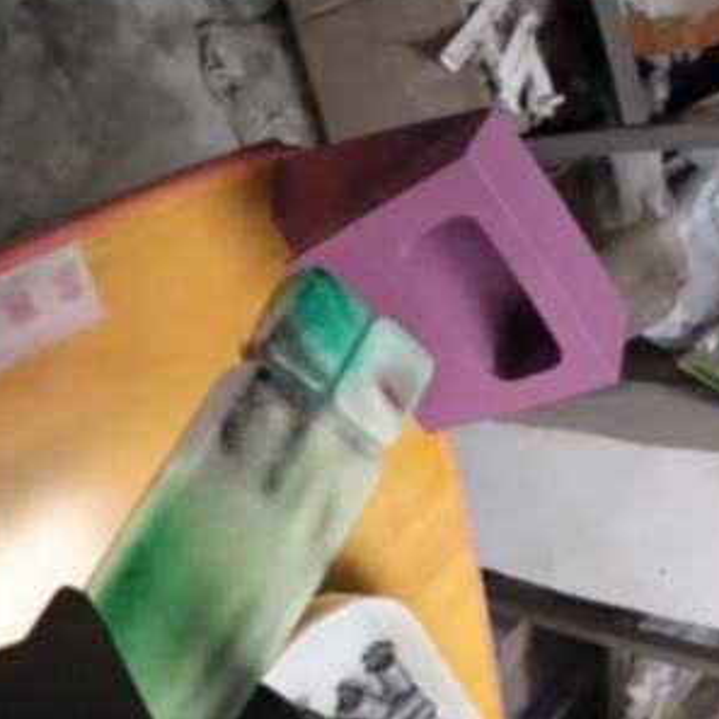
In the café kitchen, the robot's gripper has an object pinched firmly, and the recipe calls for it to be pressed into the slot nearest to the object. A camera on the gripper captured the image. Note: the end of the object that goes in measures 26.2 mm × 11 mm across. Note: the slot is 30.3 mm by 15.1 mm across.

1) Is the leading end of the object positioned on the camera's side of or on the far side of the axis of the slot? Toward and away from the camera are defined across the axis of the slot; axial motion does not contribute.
far side

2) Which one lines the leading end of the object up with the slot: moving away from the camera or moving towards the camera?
towards

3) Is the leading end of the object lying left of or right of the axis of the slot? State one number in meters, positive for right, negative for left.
-0.0152

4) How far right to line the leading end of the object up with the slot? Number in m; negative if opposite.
0.0152

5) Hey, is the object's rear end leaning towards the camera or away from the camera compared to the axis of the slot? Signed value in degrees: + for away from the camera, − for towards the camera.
20

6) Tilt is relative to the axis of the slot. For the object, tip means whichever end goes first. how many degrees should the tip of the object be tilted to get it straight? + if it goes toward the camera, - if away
-20°

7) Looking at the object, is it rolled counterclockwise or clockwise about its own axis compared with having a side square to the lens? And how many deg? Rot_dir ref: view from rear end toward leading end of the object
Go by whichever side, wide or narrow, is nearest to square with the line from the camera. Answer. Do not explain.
clockwise, 24°

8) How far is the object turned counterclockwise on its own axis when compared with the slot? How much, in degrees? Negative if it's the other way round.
2

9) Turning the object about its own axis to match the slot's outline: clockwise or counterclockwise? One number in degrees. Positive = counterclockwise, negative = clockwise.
-2

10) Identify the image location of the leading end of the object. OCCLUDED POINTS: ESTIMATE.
(368, 313)

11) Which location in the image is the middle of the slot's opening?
(485, 305)

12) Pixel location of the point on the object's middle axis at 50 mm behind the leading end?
(192, 608)

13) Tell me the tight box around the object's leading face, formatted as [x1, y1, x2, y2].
[297, 259, 435, 362]

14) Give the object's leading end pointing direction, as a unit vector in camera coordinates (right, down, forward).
[0.52, -0.82, 0.25]

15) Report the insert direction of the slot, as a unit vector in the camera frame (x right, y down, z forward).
[0.50, -0.66, 0.55]

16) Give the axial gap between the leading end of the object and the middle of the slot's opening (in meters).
0.0105 m

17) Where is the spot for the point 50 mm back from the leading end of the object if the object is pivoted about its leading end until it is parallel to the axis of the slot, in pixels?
(184, 586)

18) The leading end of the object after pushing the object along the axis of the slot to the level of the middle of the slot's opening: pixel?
(393, 276)

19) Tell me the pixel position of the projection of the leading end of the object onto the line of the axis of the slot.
(467, 346)
